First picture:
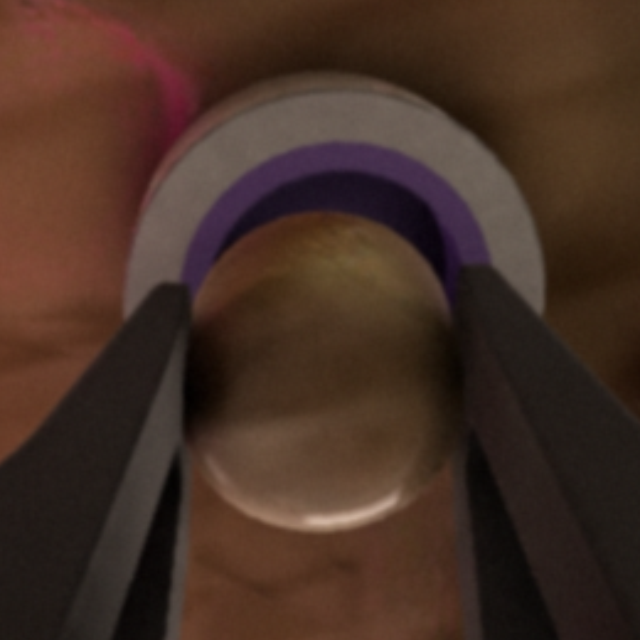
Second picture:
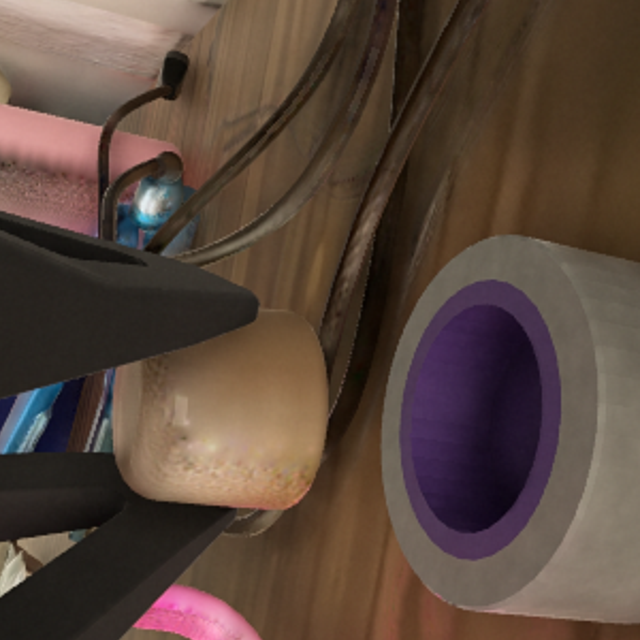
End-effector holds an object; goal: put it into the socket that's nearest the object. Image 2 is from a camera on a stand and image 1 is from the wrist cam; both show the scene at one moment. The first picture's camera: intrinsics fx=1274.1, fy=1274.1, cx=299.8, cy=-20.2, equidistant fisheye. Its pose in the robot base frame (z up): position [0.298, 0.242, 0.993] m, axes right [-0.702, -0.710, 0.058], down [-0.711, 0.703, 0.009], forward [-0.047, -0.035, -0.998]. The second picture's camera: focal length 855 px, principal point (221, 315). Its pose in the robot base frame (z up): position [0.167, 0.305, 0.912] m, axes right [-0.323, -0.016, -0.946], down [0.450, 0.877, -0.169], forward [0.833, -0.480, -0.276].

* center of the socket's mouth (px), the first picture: (337, 299)
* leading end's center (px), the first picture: (319, 335)
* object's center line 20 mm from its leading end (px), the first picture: (321, 410)
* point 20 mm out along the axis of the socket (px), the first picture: (353, 348)
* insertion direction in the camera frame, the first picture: [-0.06, -0.01, 1.00]
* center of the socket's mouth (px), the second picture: (468, 415)
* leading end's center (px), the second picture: (292, 409)
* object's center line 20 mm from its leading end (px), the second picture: (147, 399)
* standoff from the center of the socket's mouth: 24 mm
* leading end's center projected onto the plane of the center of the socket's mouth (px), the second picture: (450, 433)
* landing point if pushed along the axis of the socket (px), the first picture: (304, 277)

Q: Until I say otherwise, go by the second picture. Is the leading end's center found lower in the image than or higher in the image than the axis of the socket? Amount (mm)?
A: lower, 3 mm

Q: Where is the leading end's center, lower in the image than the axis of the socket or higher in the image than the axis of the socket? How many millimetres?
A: lower, 3 mm

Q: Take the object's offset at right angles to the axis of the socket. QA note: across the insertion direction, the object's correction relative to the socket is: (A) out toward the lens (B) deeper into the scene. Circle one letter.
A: A

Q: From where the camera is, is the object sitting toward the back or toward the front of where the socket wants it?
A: back

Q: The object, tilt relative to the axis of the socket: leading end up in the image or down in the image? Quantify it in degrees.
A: up, 4°

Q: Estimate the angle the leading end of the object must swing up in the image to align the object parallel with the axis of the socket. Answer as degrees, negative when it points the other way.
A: -4

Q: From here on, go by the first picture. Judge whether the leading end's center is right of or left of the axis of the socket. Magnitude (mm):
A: left, 4 mm

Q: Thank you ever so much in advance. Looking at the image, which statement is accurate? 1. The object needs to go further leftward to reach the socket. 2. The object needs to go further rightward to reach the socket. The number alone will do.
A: 2
